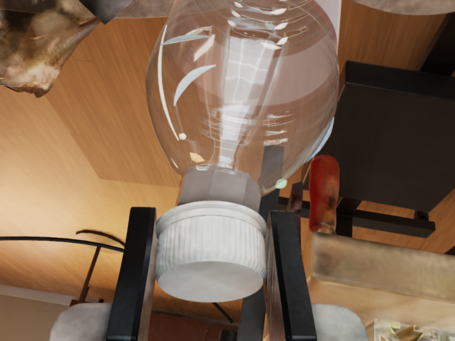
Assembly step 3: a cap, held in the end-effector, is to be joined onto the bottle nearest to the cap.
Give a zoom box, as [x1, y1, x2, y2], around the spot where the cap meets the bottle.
[150, 150, 320, 320]
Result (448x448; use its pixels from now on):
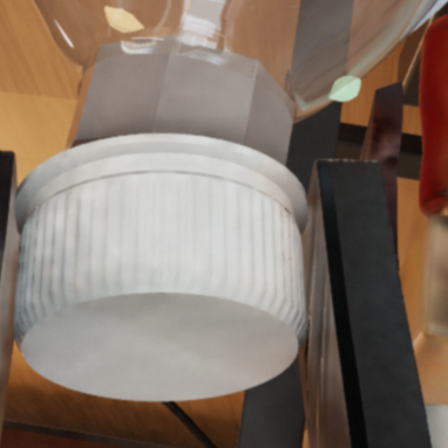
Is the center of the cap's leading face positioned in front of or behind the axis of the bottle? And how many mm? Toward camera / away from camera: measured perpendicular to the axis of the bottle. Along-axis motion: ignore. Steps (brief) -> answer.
Leading end at [161, 210], bottle at [167, 186]
Gap along the axis ≈ 4.1 mm
Pushed straight on, it lands at [168, 175]
Its miss has a component of 11.0 px toward the viewer
Scale that way ≈ 3.8 px/mm
Offset = 11.0 / 3.8 = 2.9 mm
So: 2.9 mm in front
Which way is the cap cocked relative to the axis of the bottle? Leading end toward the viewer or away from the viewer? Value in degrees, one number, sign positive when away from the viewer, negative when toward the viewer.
7
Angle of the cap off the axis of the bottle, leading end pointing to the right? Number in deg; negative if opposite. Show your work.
Leading end at [161, 210]
10 mm back along its center line: [160, 298]
If it were straight, that would be at [141, 300]
The difference has a component of 18.0 px to the right
At about 10.02 px/mm, that's 18.0 / 10.02 = 1.8 mm
Its tail end leans asin(1.8 / 10) = 10° that way, so its leading end points to the left
So: -10
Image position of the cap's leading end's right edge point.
[305, 217]
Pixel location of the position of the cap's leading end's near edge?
[174, 131]
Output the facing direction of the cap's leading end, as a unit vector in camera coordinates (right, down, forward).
[-0.02, -0.80, 0.59]
